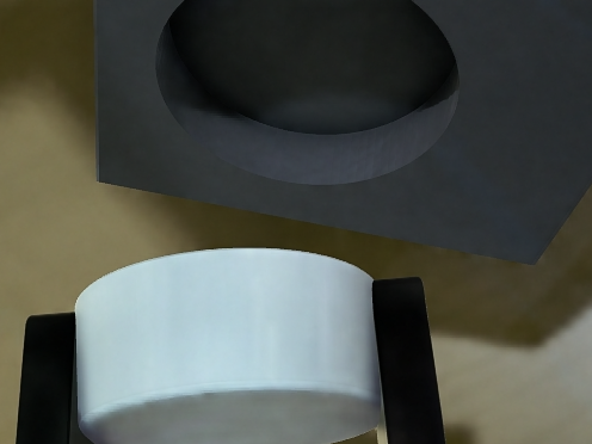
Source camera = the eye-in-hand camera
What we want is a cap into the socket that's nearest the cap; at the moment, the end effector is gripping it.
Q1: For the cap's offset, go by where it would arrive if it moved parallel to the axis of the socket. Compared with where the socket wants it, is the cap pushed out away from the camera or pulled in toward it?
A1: Pushed out
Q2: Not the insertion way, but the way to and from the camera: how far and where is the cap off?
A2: 14.5 mm too far from the camera
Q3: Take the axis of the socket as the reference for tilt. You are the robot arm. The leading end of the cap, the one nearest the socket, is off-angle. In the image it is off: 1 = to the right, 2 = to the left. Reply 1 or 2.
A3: 2
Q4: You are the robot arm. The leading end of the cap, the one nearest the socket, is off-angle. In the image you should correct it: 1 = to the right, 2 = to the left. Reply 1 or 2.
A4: 1
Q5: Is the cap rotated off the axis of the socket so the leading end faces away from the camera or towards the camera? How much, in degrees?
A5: towards, 11°
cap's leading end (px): [228, 306]
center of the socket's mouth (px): [305, 88]
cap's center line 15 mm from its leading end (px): [234, 405]
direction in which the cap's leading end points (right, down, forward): [-0.07, -0.95, 0.30]
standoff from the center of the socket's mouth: 30.9 mm
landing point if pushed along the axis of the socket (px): [256, 144]
